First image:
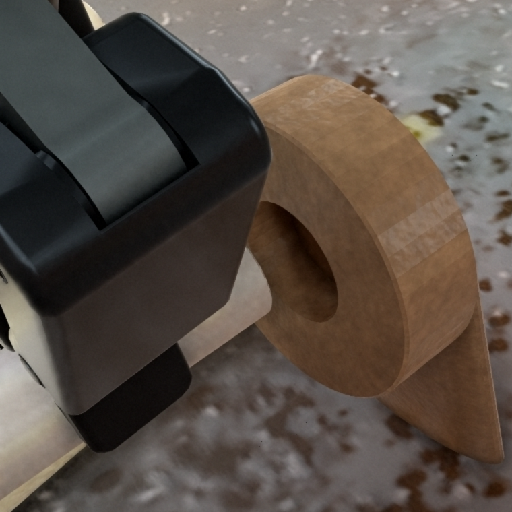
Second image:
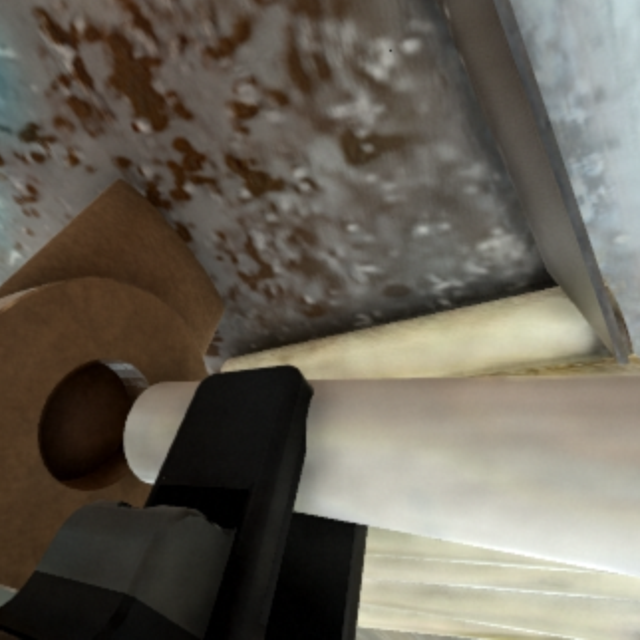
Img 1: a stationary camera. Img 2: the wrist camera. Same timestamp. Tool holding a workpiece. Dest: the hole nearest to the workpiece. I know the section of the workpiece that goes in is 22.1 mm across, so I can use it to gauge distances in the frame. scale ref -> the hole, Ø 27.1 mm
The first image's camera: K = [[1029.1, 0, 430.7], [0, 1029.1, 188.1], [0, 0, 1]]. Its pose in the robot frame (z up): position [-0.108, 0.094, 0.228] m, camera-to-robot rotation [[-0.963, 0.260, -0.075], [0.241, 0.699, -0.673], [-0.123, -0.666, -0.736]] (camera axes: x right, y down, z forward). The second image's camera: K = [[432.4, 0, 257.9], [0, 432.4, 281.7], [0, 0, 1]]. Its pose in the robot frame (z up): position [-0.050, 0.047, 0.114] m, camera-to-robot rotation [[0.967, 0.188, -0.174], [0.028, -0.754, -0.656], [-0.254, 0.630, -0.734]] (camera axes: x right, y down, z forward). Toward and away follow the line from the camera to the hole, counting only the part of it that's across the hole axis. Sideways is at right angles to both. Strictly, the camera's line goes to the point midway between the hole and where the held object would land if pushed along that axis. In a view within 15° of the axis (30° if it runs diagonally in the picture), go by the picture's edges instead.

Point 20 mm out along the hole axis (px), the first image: (208, 315)
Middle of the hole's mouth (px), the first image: (290, 262)

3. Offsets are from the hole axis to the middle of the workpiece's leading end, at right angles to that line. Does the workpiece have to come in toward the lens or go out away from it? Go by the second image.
in

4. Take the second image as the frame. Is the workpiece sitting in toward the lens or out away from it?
out
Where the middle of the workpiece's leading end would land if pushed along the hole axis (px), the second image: (152, 429)
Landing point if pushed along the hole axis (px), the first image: (254, 256)
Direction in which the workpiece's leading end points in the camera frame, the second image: [-0.80, 0.14, 0.58]
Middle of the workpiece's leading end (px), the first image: (239, 266)
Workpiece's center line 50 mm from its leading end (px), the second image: (369, 448)
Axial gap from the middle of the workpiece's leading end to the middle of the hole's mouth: 4.1 mm
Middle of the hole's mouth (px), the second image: (103, 422)
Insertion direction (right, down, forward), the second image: [-0.75, 0.12, 0.65]
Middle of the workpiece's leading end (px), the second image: (162, 431)
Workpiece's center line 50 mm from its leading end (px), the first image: (14, 414)

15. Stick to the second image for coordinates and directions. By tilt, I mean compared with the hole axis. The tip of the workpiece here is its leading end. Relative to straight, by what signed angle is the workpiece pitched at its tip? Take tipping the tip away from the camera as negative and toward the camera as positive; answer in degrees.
+4°

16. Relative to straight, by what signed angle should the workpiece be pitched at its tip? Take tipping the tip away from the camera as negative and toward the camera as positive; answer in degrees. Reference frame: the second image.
-4°
